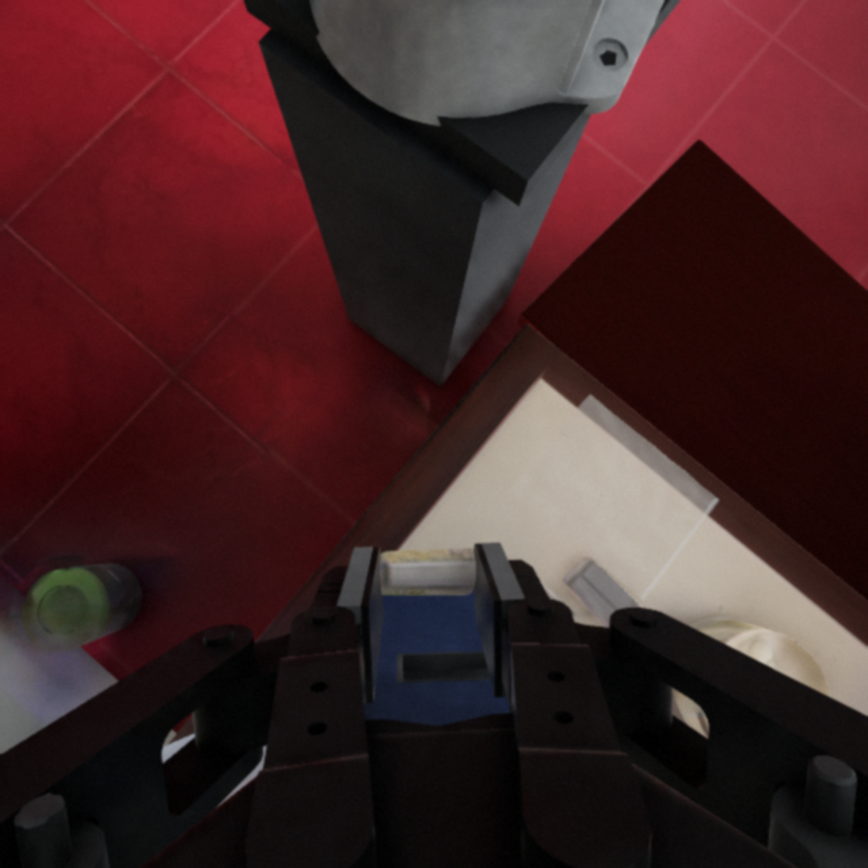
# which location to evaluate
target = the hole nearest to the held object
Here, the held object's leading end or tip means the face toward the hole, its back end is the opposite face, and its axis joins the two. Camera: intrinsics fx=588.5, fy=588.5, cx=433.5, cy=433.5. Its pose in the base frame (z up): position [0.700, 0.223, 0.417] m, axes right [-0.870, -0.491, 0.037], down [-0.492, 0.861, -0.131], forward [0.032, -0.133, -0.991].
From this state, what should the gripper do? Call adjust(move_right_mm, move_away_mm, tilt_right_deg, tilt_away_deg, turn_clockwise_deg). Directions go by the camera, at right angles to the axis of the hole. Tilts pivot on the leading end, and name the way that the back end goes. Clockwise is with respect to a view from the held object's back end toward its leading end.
adjust(7.8, 8.5, 0, 2, 2)

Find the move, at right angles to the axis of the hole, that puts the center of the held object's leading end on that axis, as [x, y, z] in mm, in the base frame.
[-5.1, -7.6, -7.0]

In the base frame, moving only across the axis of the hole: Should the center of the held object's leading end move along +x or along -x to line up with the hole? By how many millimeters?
5.1 mm -x

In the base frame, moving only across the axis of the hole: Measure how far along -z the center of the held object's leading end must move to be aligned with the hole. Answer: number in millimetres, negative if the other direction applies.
+7.0

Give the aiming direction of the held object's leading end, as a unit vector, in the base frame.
[-0.43, 0.73, -0.53]

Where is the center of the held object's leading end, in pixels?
[426, 590]

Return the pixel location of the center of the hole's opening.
[452, 666]

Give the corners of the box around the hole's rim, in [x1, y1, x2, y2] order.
[402, 652, 505, 681]

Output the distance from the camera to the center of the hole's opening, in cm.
19.5 cm

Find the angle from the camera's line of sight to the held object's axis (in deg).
50.9

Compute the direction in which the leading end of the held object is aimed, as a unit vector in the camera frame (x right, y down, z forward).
[0.00, 0.91, 0.41]

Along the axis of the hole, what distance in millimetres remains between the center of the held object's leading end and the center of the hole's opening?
34.4 mm

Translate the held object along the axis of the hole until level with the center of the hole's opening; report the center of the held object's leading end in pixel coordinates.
[426, 687]
